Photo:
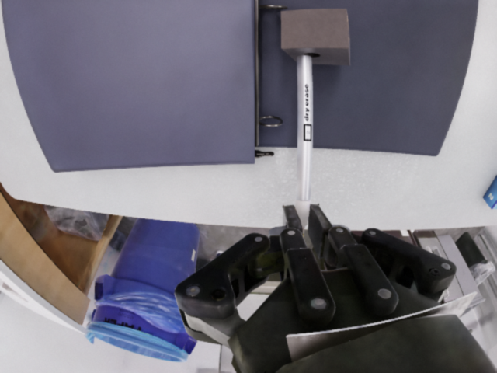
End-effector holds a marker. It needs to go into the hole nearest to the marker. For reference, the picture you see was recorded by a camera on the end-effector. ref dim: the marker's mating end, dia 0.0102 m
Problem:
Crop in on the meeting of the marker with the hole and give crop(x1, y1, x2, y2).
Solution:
crop(260, 30, 360, 130)
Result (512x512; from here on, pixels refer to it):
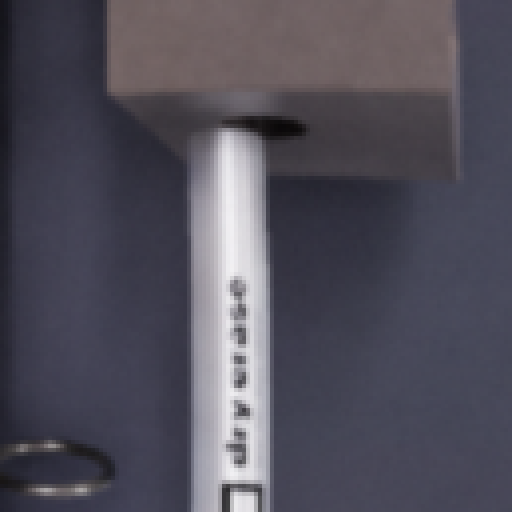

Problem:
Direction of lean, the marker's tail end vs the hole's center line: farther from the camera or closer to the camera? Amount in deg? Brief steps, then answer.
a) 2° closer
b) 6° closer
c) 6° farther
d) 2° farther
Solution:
If it were straight, the marker would be seen about 76° from end-on
It's seen about 70° from end-on
Its tail end leans 76 - 70 = 6° closer to the camera, so its leading end points farther from the camera
Answer: b

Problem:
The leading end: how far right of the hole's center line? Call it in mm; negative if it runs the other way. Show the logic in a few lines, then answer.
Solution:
Leading end at (224, 137), hole at (263, 127)
Gap along the axis ≈ 2.2 mm
Pushed straight in, it lands at (224, 121)
Its miss has a component of 38.4 px left
Scale that way ≈ 7.34 px/mm
Offset = 38.4 / 7.34 = 5.2 mm
Answer: -5.2

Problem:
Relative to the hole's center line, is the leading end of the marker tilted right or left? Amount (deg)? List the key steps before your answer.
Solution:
Leading end at (224, 137)
30 mm back along its center line: (230, 349)
If it were straight, that would be at (222, 351)
The difference has a component of 8.4 px right
At about 7.47 px/mm, that's 8.4 / 7.47 = 1.1 mm
Its tail end leans asin(1.1 / 30) = 2° that way, so its leading end points left
Answer: 2° left

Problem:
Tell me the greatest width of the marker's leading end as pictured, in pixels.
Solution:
76

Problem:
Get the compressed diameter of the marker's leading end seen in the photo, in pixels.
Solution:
25

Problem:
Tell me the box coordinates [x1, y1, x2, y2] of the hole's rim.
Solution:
[218, 115, 308, 138]

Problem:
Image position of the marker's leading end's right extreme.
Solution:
(262, 137)

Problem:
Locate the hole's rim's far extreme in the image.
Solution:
(262, 138)

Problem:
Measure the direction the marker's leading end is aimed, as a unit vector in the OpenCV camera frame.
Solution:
[0.00, -0.98, -0.20]
